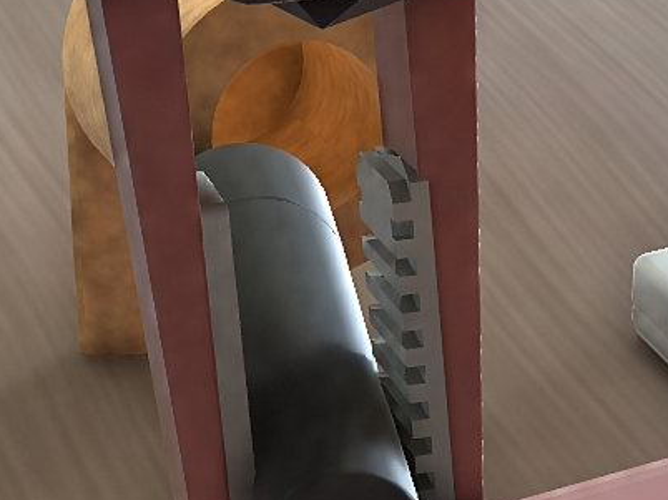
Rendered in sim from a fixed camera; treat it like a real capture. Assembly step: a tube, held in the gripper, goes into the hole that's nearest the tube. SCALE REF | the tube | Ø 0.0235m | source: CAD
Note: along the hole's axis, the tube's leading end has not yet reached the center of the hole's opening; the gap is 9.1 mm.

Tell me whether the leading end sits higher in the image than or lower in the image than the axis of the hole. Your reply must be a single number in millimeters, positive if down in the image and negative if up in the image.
9.4

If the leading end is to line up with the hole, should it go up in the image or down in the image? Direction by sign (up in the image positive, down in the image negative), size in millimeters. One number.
9.4

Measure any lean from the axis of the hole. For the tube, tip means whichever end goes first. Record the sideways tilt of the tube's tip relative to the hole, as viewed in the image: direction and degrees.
Right, 7.7°

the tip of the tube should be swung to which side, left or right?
left

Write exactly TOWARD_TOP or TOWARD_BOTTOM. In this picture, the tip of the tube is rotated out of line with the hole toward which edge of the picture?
TOWARD_TOP

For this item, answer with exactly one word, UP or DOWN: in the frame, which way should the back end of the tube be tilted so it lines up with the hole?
UP

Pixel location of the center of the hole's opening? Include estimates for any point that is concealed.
(300, 130)

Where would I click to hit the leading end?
(239, 224)

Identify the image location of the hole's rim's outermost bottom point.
(300, 219)

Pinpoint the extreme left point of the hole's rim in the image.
(211, 137)

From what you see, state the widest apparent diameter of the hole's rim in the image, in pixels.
185 px

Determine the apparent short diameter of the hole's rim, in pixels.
170 px

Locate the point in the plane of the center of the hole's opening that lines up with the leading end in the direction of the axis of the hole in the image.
(220, 205)

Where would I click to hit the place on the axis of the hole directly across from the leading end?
(320, 147)
